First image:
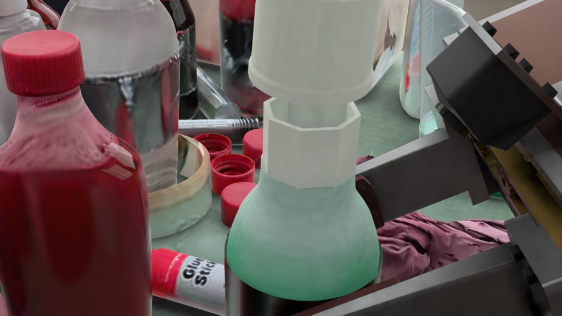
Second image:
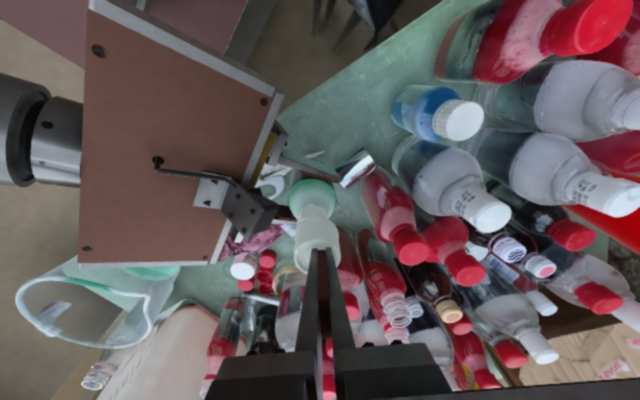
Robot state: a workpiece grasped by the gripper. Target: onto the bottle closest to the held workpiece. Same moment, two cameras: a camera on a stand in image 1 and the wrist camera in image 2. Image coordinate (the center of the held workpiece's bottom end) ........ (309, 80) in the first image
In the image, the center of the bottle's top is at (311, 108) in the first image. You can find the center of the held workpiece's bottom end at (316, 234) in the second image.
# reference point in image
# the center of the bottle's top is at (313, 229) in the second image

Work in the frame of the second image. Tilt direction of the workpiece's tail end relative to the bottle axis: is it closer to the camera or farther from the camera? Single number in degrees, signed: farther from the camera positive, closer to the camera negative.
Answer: -3
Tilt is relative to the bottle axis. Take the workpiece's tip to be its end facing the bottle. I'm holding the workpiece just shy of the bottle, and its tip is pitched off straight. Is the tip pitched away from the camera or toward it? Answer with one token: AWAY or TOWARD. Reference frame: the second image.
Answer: AWAY
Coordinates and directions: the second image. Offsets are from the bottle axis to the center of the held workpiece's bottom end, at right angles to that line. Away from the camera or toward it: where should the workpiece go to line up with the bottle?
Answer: Away from it
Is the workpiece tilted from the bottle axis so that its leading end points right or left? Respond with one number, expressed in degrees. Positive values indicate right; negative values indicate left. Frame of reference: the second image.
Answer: 1
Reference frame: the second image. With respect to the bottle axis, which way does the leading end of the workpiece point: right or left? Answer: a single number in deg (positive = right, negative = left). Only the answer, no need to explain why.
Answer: 1
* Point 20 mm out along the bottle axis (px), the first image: (316, 35)
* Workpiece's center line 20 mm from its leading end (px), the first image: (318, 3)
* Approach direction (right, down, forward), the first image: [-0.03, 0.86, 0.51]
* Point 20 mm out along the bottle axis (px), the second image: (314, 246)
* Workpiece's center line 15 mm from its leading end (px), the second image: (317, 247)
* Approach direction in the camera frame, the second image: [-0.05, -0.47, 0.88]
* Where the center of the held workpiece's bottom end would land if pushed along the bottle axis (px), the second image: (316, 227)
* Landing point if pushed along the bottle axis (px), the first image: (307, 112)
